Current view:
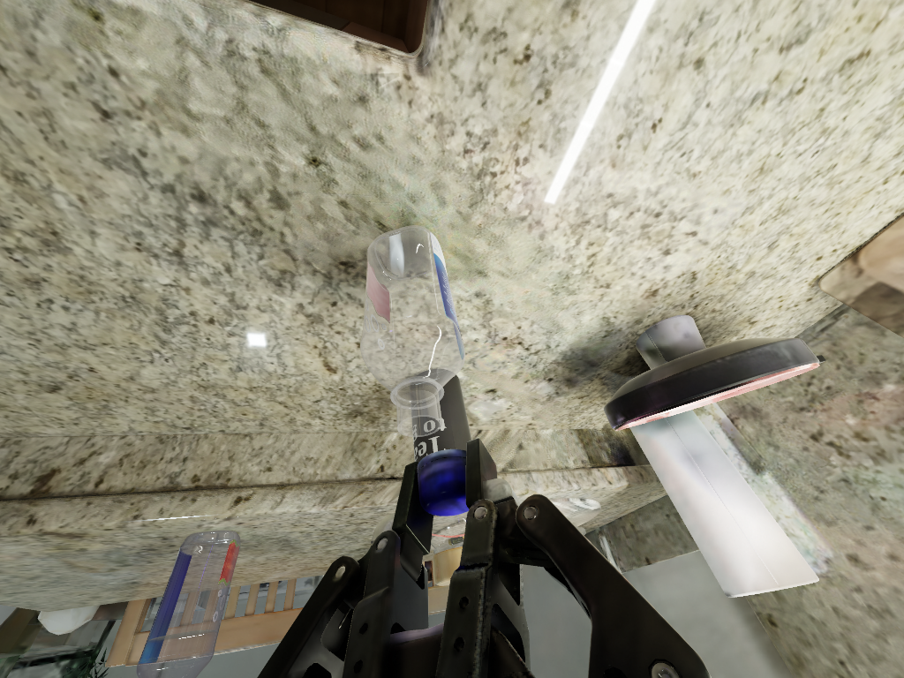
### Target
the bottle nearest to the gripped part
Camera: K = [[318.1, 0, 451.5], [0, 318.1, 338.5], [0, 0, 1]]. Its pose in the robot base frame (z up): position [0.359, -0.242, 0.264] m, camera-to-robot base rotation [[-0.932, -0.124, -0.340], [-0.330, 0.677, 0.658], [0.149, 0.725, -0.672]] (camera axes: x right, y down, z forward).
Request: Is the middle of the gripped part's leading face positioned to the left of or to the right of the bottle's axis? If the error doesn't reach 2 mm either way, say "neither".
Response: Right
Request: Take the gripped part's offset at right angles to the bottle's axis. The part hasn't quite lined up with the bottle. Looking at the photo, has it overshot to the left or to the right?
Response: It has overshot to the right.
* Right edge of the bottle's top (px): (442, 423)
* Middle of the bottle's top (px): (420, 426)
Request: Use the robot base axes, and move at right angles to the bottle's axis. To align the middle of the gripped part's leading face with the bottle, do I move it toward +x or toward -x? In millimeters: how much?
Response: 11 mm +x
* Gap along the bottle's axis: 24 mm
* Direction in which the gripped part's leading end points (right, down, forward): [-0.12, -0.66, 0.74]
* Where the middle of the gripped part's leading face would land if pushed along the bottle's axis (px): (441, 422)
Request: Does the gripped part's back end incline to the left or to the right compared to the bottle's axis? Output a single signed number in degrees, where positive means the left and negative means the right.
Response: +1
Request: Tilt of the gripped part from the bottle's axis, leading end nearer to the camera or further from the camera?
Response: Further
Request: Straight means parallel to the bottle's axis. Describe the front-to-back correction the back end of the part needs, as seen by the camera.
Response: Leaning away from the camera
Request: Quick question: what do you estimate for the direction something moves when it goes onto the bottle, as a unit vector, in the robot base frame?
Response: [0.00, 0.00, -1.00]
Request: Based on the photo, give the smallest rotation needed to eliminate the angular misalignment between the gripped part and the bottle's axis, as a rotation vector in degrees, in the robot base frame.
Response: [-5, -3, 0]
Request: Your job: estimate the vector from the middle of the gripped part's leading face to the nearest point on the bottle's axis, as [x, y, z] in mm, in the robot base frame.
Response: [11.0, 5.1, 0.0]
